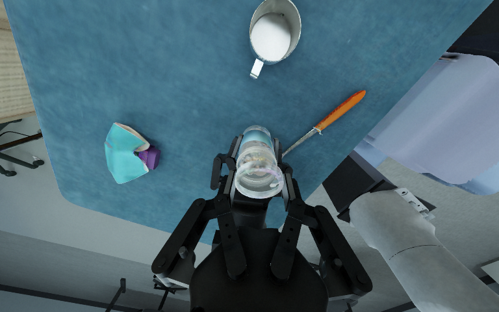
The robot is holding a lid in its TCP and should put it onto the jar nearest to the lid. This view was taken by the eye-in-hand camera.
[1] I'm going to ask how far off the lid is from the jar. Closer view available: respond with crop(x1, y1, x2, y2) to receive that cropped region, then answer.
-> crop(210, 130, 310, 230)
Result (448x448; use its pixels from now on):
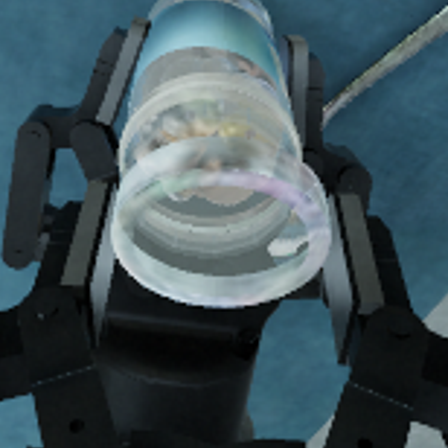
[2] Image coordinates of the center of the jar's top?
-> (212, 188)
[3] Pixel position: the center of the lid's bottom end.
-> (220, 213)
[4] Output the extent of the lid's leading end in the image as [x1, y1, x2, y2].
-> [116, 136, 327, 276]
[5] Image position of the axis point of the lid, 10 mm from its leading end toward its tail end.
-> (220, 243)
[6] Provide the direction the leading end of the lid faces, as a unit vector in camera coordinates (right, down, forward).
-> [0.05, -0.65, 0.76]
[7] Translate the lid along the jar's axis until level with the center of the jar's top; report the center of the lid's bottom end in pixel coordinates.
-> (219, 180)
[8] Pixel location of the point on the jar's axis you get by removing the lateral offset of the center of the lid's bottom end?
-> (212, 221)
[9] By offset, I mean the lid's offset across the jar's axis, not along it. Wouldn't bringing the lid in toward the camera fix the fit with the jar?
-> No
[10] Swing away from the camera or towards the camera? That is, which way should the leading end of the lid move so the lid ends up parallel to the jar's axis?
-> away
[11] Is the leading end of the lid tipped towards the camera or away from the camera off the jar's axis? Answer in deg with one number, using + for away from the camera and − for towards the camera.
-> -10.0
